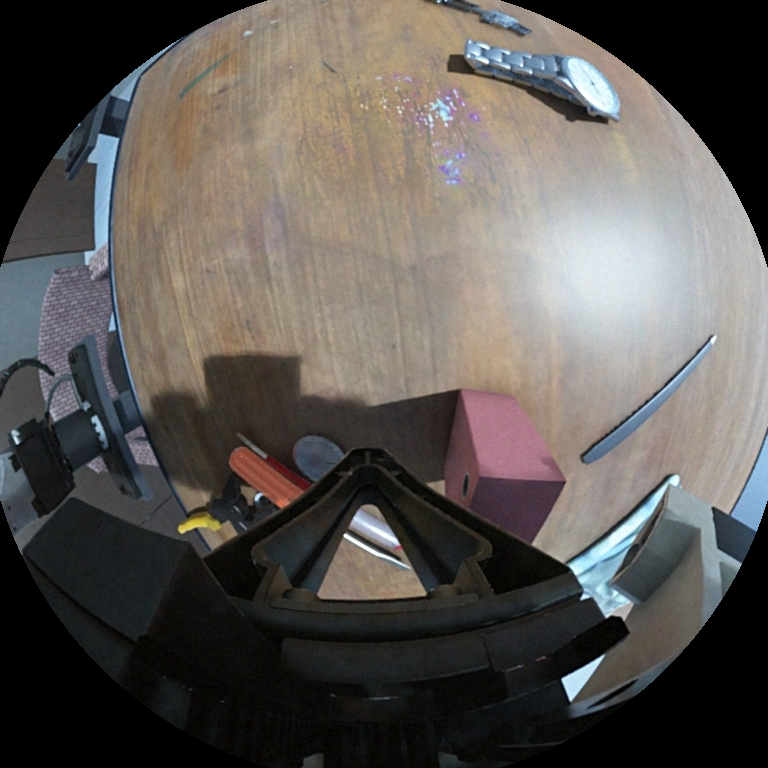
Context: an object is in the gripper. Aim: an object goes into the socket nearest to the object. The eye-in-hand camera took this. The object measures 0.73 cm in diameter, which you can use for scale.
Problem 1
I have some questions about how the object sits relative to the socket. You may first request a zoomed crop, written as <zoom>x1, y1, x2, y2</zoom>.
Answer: <zoom>290, 370, 520, 600</zoom>
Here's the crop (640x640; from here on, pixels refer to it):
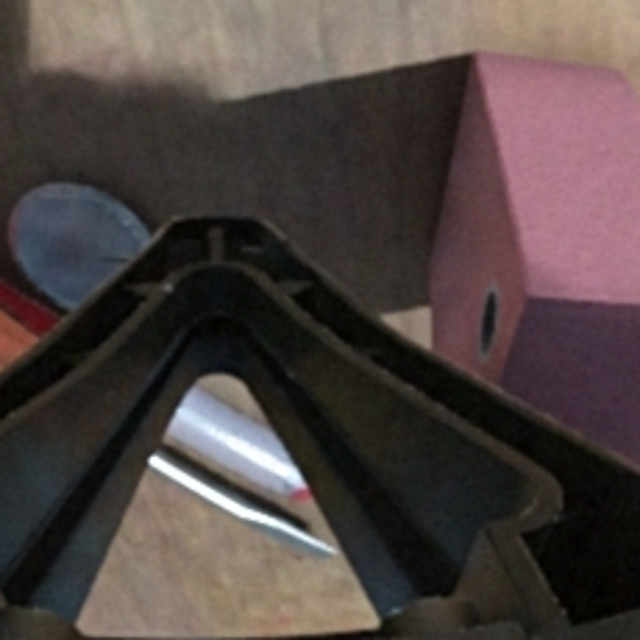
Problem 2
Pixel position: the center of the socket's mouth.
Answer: [488, 322]
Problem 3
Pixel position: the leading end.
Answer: [272, 273]
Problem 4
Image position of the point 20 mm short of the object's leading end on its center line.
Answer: [120, 259]
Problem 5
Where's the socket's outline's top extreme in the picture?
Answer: [492, 289]
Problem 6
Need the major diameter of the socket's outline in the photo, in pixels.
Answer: 66 px
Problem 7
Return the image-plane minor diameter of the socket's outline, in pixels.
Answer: 14 px
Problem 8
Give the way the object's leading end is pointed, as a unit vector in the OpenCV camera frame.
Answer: [0.99, 0.05, -0.10]
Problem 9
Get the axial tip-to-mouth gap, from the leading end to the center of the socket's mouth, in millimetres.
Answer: 28 mm
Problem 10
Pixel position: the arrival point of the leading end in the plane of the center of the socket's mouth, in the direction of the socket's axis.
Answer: [490, 300]
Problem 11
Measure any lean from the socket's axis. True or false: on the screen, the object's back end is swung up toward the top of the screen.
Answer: False
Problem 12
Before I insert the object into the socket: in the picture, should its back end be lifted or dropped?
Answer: Lifted
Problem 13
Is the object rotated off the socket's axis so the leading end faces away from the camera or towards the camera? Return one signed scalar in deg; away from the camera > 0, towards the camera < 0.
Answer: 0.3
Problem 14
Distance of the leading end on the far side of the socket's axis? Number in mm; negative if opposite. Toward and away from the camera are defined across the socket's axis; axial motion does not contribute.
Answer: 1
